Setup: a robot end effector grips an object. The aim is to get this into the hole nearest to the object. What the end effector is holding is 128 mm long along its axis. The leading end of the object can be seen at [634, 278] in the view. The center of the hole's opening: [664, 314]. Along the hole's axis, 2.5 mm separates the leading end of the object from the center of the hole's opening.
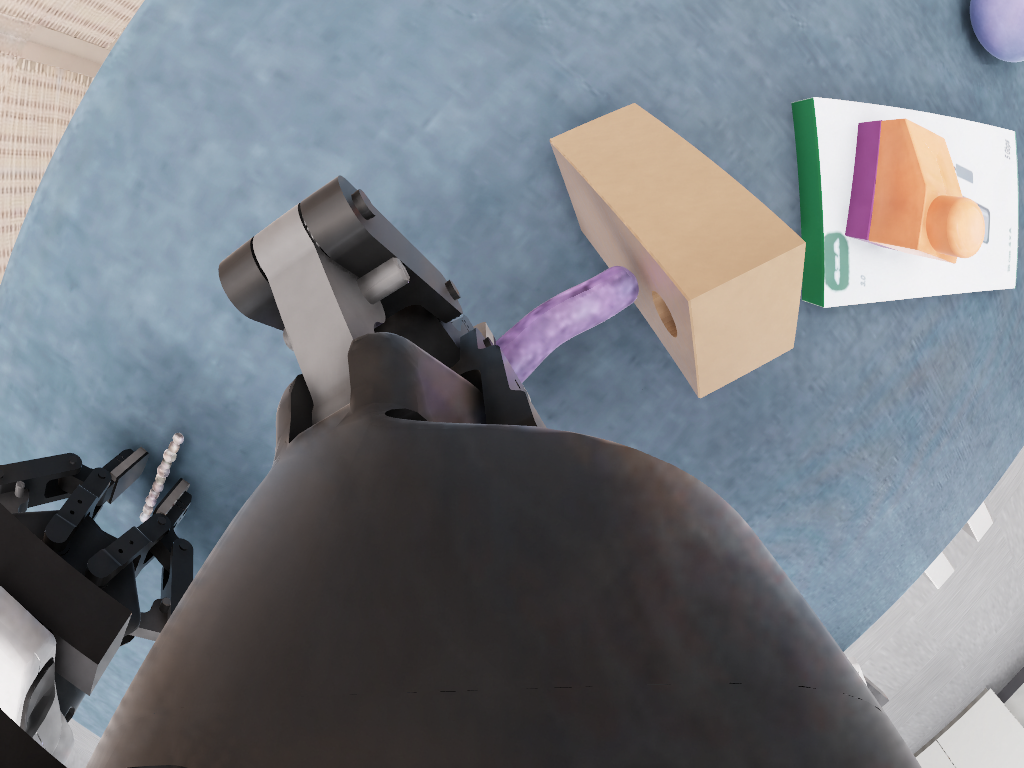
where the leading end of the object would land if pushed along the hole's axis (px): [640, 275]
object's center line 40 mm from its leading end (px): [537, 334]
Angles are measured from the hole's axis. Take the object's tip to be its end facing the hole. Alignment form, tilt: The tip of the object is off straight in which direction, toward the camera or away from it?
The tip is off straight by 11° away from the camera.
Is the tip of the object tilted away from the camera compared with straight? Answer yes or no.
yes
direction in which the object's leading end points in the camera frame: [0.86, -0.51, 0.09]
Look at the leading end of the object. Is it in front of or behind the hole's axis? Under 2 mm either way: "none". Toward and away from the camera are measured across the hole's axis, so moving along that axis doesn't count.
behind
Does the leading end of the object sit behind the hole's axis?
yes
